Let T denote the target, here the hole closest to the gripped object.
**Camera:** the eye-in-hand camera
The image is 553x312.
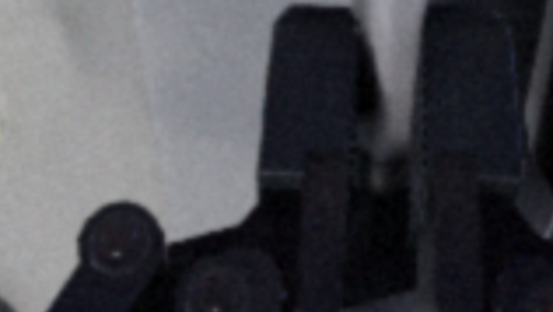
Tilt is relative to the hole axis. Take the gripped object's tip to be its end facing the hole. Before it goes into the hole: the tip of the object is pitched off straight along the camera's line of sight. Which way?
Toward the lens
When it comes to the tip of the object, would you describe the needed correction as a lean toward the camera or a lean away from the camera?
Away
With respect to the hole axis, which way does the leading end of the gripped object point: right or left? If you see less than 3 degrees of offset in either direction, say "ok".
ok
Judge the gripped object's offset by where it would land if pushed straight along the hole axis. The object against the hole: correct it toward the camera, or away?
toward the camera
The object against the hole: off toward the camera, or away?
away
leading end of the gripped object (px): [379, 172]
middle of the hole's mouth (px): [390, 222]
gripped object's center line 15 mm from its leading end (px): [383, 92]
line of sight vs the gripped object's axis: 33 degrees
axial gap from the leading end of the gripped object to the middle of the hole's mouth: 6.3 mm
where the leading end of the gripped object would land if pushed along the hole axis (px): [378, 196]
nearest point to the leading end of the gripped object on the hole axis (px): [391, 199]
